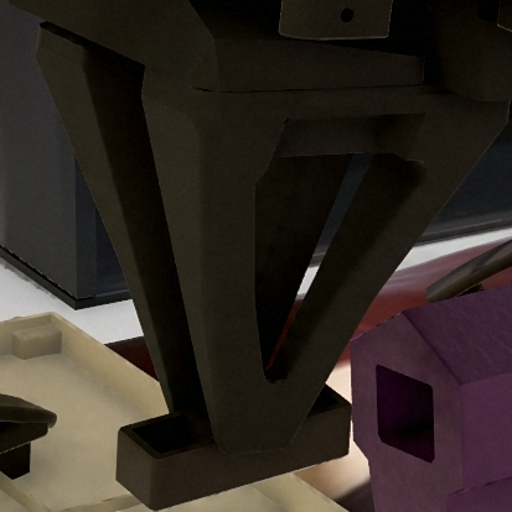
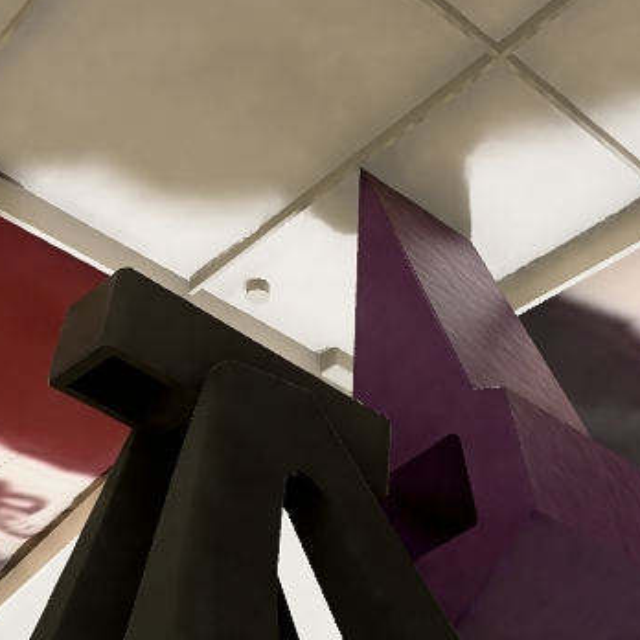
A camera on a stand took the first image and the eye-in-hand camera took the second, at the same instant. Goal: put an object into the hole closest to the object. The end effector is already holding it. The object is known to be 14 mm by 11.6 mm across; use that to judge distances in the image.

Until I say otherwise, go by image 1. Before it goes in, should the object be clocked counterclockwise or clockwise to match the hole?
counterclockwise
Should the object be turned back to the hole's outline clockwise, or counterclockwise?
counterclockwise
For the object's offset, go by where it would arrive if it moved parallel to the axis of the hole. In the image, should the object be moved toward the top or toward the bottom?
Bottom
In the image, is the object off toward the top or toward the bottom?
Top
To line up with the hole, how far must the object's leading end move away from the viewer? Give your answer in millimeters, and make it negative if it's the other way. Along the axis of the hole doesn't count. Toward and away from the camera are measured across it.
-1.1
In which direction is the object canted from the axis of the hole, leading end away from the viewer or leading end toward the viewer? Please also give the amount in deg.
toward, 1.4 degrees
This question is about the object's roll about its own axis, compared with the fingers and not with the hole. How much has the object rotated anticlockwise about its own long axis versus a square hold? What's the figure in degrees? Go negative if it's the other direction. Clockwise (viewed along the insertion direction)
-8.1
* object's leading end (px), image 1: (332, 415)
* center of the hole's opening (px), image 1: (405, 413)
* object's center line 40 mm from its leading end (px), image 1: (152, 466)
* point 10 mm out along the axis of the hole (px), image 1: (362, 425)
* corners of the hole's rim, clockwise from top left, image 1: (375, 363), (432, 386), (435, 465), (378, 440)
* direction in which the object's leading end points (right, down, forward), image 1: [0.84, -0.21, 0.50]
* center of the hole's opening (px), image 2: (420, 503)
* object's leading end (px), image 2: (356, 471)
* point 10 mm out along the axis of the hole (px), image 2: (369, 477)
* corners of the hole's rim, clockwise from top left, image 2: (369, 486), (457, 428), (479, 523), (381, 579)
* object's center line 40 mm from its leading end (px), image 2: (111, 336)
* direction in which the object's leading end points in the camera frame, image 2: [0.78, 0.48, 0.40]
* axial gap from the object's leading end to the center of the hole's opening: 15.1 mm
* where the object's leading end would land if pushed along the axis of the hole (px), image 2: (434, 511)
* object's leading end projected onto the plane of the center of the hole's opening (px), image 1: (397, 398)
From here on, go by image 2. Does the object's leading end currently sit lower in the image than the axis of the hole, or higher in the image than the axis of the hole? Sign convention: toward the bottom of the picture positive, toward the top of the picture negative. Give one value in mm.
+0.1
